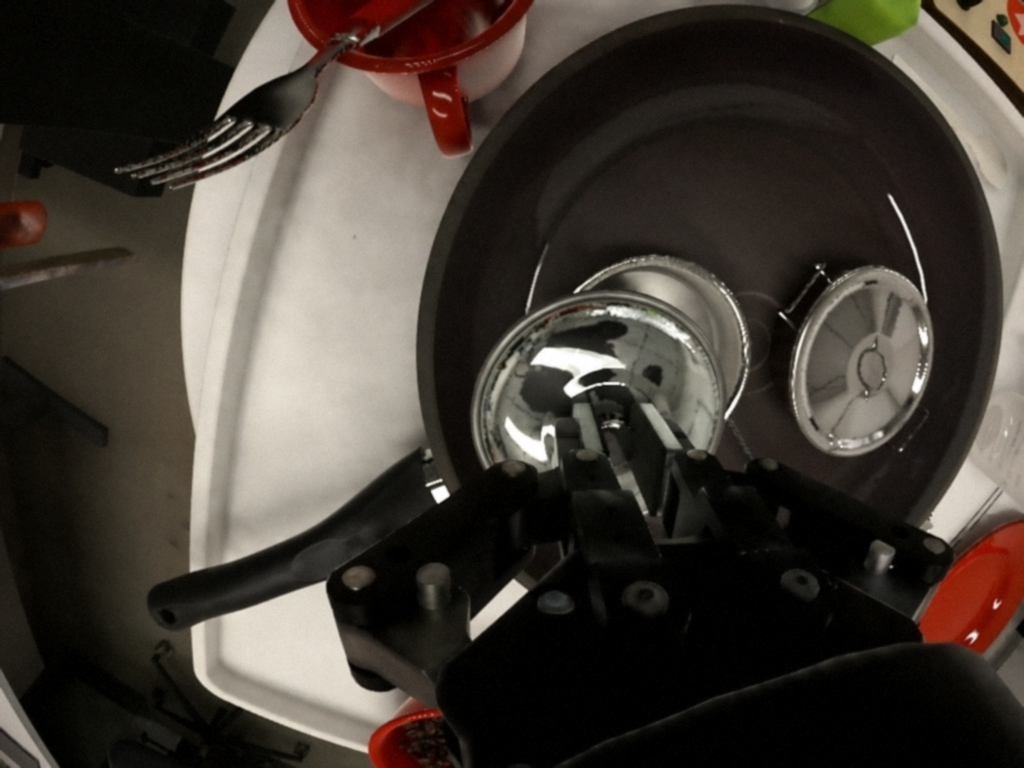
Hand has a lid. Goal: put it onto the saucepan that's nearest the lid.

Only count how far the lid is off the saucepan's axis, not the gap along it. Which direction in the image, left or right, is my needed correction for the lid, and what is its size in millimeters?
Right, 30.2 mm
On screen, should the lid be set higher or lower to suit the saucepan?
higher
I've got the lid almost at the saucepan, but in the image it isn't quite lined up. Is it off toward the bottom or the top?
bottom
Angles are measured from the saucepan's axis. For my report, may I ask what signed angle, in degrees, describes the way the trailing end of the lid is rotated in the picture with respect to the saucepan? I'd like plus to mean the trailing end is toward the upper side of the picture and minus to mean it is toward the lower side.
-2°
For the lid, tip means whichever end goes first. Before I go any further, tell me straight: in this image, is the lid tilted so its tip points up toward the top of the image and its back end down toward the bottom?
Yes
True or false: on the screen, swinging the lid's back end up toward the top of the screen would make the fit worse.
False
